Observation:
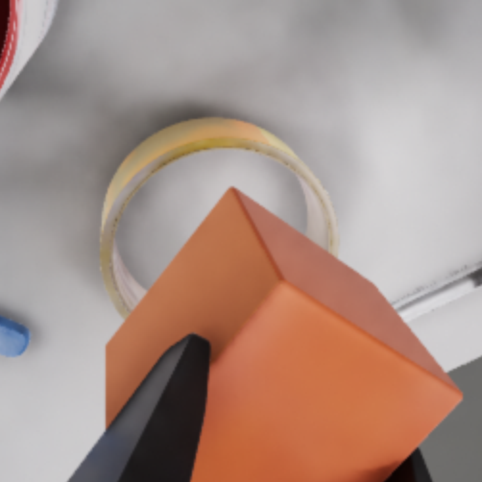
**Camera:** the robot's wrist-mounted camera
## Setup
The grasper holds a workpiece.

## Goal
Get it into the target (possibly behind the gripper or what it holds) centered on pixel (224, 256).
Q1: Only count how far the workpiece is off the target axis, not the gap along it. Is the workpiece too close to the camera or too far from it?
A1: Too close
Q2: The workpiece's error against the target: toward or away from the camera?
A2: Toward
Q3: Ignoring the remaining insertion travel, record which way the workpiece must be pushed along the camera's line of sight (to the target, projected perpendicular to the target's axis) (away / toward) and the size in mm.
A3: Away, 16.1 mm
